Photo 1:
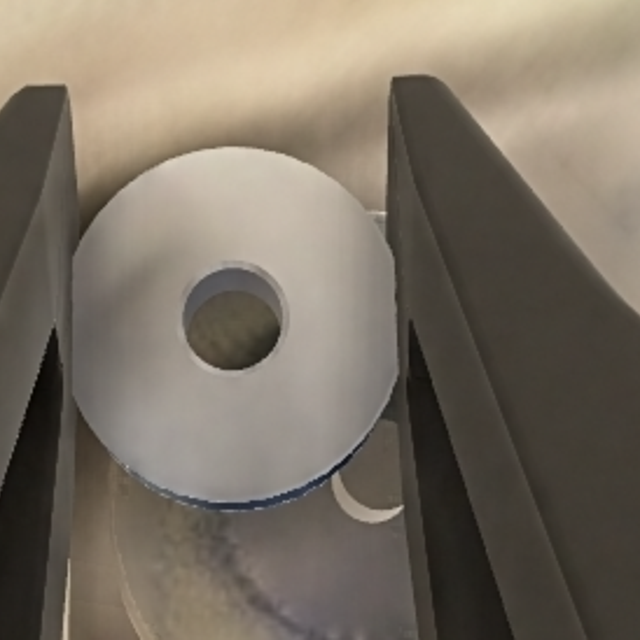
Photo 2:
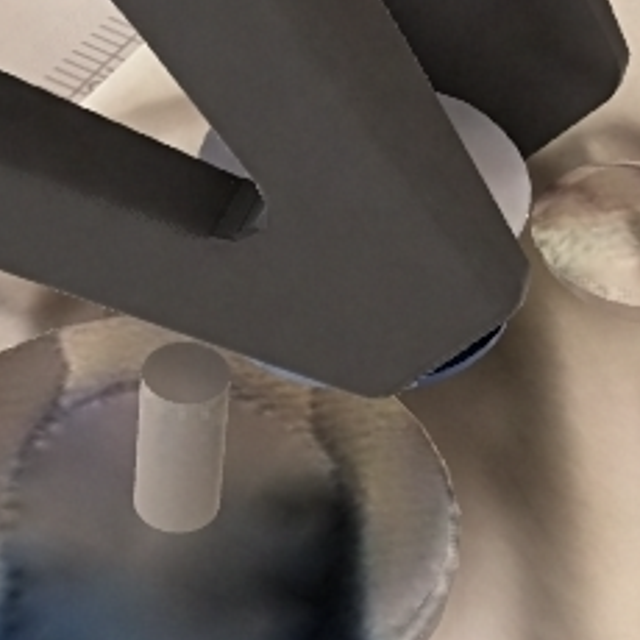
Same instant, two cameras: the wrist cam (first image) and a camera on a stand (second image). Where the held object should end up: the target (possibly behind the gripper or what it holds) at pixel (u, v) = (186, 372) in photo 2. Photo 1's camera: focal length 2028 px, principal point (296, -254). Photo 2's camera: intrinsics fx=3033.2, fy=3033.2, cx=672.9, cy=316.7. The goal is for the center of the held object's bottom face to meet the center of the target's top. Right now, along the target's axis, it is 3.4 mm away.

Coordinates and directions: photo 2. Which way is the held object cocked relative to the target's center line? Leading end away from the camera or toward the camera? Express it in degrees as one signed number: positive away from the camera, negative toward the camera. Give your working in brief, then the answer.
If it were straight, the held object would be seen about 47° from end-on
It's seen about 47° from end-on
Its top leans 47 - 47 = 0°
Answer: 0

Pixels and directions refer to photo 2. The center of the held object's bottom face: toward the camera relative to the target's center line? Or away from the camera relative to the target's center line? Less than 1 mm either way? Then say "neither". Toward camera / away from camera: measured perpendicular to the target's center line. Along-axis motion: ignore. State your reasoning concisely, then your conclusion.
Leading end at (353, 277), target at (186, 372)
Gap along the axis ≈ 3.4 mm
Pushed straight on, it lands at (349, 314)
Its miss has a component of 72.4 px away from the camera
Scale that way ≈ 10.78 px/mm
Offset = 72.4 / 10.78 = 6.7 mm
Answer: Away
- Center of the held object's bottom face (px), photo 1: (234, 338)
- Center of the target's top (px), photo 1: (380, 464)
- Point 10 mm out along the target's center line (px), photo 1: (390, 449)
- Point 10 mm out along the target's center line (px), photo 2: (194, 256)
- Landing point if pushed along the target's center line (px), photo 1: (235, 346)
